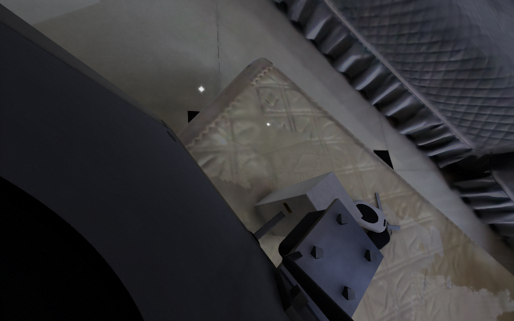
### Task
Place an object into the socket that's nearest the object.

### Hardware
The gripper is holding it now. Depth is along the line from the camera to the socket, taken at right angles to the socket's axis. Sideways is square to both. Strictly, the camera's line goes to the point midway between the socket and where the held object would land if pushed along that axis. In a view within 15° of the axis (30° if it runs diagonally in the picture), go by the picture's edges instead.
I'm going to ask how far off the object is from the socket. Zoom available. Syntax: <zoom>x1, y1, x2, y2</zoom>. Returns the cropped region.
<zoom>220, 160, 320, 260</zoom>
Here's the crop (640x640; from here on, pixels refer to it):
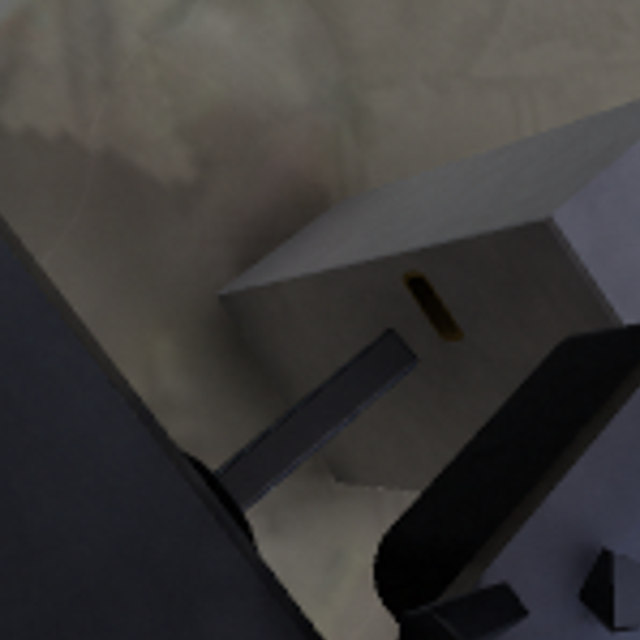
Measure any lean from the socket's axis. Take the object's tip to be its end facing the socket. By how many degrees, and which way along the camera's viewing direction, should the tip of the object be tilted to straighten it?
5° away from the camera
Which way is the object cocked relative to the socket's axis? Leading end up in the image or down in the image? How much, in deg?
0°
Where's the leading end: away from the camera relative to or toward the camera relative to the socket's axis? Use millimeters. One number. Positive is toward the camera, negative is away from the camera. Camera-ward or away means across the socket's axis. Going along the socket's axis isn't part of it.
-3.4
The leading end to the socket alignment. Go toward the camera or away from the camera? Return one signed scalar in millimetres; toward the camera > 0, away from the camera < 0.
+3.4
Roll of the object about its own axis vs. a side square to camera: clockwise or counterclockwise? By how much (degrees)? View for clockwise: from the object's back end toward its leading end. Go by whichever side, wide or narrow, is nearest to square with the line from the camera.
Hard to tell from this view: probably between 12° clockwise and 30° counterclockwise. A closer look or another angle would help.
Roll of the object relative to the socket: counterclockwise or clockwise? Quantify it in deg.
Unclear from this view: somewhere between 5° clockwise and 37° counterclockwise. A closer look or another angle would help.
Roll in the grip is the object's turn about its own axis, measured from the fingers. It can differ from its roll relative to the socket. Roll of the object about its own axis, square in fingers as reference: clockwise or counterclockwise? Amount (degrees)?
Can't tell exactly from this view: somewhere between 7° counterclockwise and 50° counterclockwise. A closer look or another angle would help.
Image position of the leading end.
[405, 344]
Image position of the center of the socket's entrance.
[432, 306]
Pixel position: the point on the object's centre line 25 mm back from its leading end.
[259, 467]
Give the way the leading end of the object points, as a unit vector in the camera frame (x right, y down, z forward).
[0.77, -0.51, 0.38]
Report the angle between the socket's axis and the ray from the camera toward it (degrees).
64°
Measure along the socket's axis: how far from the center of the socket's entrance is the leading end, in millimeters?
5.0 mm
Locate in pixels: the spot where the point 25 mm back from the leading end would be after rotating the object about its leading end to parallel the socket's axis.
[262, 464]
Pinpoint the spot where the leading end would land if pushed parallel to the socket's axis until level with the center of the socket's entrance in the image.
[431, 322]
